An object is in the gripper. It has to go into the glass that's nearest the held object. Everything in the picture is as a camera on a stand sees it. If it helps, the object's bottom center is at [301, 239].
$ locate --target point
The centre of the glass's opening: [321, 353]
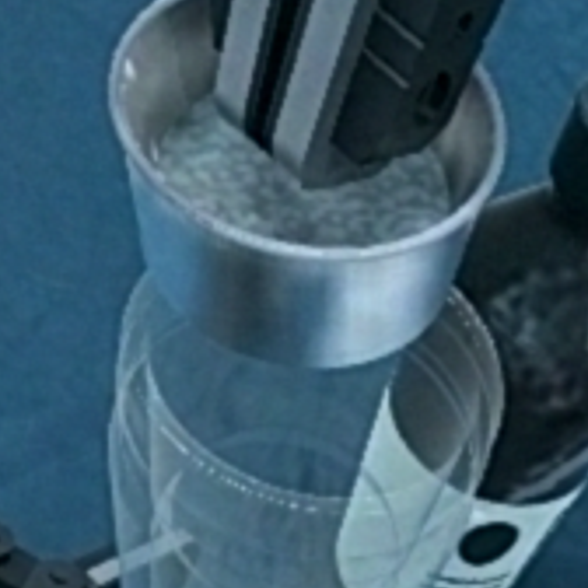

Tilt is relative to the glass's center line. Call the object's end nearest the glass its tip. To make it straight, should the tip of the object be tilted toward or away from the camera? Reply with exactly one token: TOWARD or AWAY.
TOWARD

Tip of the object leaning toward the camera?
No

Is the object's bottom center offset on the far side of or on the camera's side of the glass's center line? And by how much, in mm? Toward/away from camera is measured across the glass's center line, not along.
Far side, 10.0 mm

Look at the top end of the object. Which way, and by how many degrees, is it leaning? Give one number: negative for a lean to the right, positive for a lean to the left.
+3°

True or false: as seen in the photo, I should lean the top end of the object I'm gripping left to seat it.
False
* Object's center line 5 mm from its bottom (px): [303, 211]
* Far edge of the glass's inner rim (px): [341, 236]
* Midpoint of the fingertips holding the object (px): [322, 90]
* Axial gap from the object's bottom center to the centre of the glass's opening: 11.3 mm
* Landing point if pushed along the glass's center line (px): [291, 298]
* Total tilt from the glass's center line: 6°
